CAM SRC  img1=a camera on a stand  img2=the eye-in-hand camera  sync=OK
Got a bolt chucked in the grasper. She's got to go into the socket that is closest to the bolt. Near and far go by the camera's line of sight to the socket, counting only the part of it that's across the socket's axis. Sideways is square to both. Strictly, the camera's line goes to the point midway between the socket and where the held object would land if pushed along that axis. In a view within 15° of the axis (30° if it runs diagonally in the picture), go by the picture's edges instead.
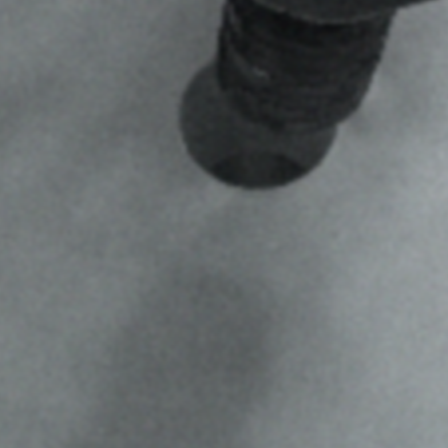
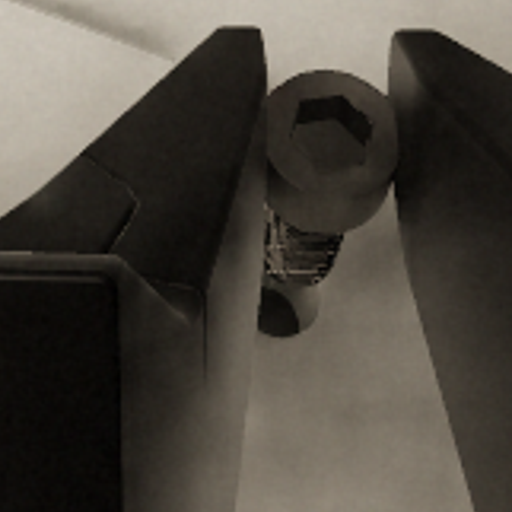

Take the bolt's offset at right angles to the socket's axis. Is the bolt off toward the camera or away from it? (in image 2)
away
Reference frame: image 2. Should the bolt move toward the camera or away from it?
toward
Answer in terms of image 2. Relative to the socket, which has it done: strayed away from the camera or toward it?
away
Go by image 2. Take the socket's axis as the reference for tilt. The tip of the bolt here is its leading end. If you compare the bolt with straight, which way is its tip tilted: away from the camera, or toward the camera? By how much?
Toward the camera, 2.0 degrees
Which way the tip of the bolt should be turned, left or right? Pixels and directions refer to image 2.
It should be turned to the left.
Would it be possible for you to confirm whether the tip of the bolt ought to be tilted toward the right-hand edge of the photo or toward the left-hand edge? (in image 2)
It ought to be tilted toward the left-hand edge.
